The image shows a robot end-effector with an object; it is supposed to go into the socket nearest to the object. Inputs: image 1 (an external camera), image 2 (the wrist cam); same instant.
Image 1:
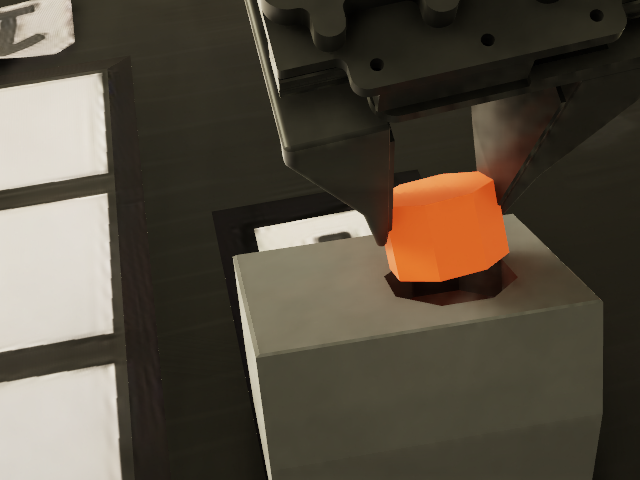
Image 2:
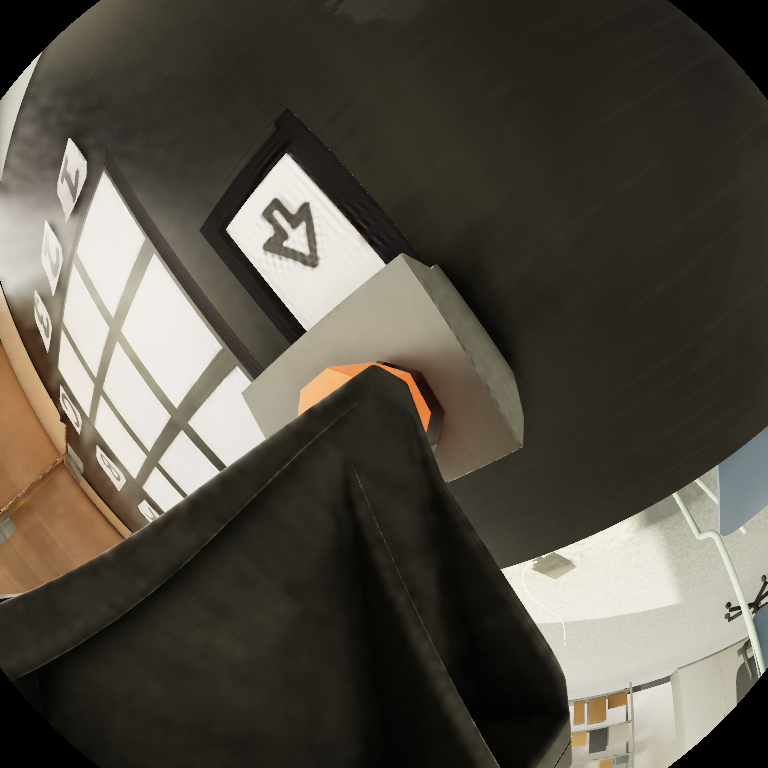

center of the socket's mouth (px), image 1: [449, 276]
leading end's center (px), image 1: [448, 261]
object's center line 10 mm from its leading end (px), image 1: [441, 225]
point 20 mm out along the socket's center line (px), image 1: [446, 204]
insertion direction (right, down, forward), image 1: [0.10, 0.93, 0.37]
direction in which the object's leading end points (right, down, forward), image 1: [0.22, 0.94, 0.25]
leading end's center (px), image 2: [382, 415]
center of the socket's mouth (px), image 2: [389, 417]
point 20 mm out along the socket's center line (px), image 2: [358, 438]
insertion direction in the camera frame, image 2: [0.40, -0.18, 0.90]
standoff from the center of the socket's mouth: 0.004 m
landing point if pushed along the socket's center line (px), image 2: [387, 412]
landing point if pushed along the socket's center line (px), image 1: [449, 274]

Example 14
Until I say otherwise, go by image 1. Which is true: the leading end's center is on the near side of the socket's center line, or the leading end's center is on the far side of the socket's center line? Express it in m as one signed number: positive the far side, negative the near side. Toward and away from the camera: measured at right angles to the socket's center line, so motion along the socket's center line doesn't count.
0.001

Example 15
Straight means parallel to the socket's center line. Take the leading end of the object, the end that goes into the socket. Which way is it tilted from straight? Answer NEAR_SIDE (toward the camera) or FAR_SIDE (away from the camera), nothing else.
NEAR_SIDE

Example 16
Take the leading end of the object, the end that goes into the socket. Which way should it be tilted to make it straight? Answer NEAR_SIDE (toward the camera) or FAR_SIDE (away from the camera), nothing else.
FAR_SIDE

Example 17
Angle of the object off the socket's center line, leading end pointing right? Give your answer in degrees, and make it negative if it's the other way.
8.0

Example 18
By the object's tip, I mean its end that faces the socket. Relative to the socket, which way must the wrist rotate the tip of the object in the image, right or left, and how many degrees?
Left, 8.0 degrees
